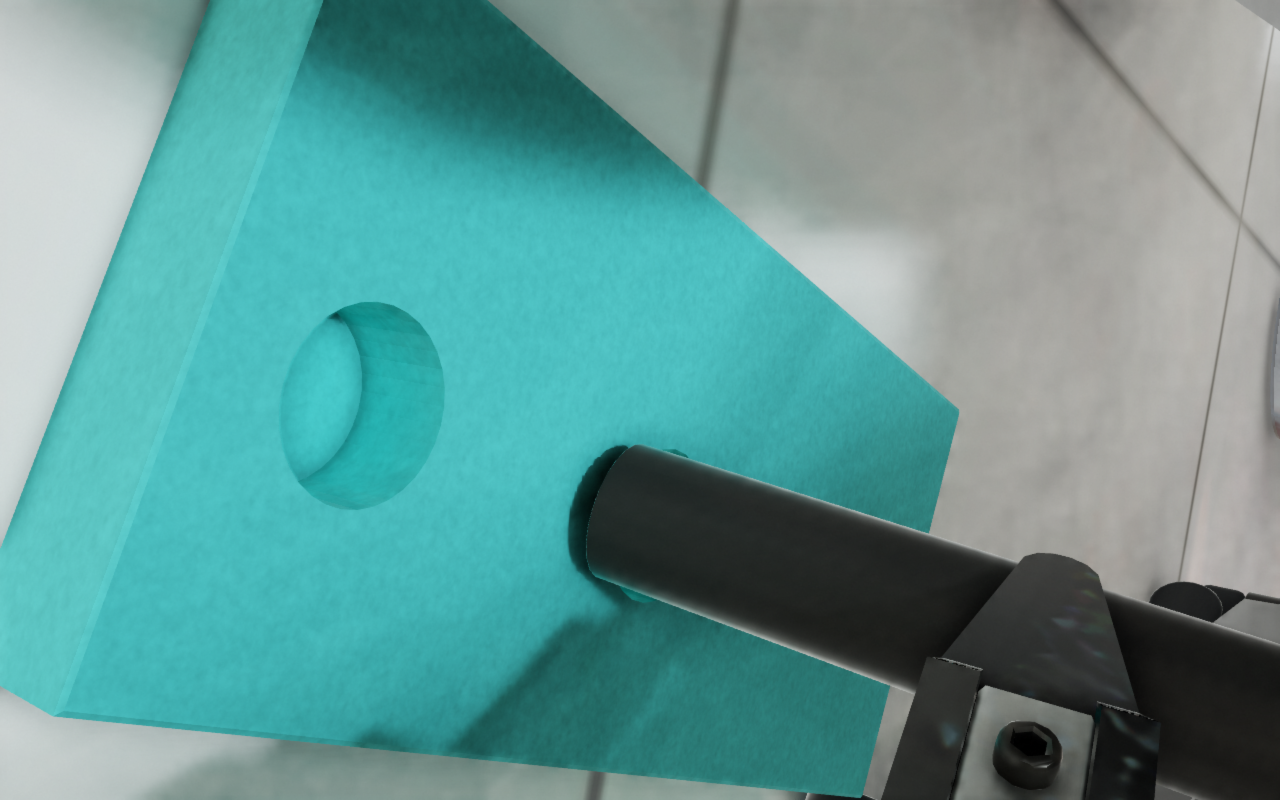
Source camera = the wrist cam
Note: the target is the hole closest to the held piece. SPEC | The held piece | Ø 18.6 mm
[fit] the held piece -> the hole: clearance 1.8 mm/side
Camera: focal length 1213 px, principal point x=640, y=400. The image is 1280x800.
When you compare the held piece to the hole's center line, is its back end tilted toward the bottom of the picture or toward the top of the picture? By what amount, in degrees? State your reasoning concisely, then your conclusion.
Leading end at x=620, y=510
50 mm back along its center line: x=992, y=637
If it were straight, that would be at x=978, y=597
The difference has a component of 37.4 px toward the bottom of the picture
At about 8.89 px/mm, that's 37.4 / 8.89 = 4.2 mm
Its back end leans asin(4.2 / 50) = 5° that way, so its leading end points toward the top of the picture
Answer: down, 5°

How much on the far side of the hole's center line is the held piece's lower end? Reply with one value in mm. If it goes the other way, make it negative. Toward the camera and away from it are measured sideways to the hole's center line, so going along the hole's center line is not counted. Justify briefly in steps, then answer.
Leading end at x=620, y=510, hole at x=659, y=525
Gap along the axis ≈ 2.7 mm
Pushed straight in, it lands at x=605, y=507
Its miss has a component of 56.9 px to the near side
Scale that way ≈ 4.2 px/mm
Offset = 56.9 / 4.2 = 13.5 mm
Answer: -13.5

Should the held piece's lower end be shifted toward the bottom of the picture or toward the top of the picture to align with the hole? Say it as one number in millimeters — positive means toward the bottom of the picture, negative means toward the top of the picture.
0.8

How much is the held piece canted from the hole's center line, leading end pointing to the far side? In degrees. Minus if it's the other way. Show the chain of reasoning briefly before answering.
If it were straight, the held piece would be seen about 53° from end-on
It's seen about 67° from end-on
Its back end leans 67 - 53 = 14° to the far side, so its leading end points to the near side
Answer: -14
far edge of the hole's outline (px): x=700, y=535
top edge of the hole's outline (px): x=677, y=449
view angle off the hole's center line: 55°
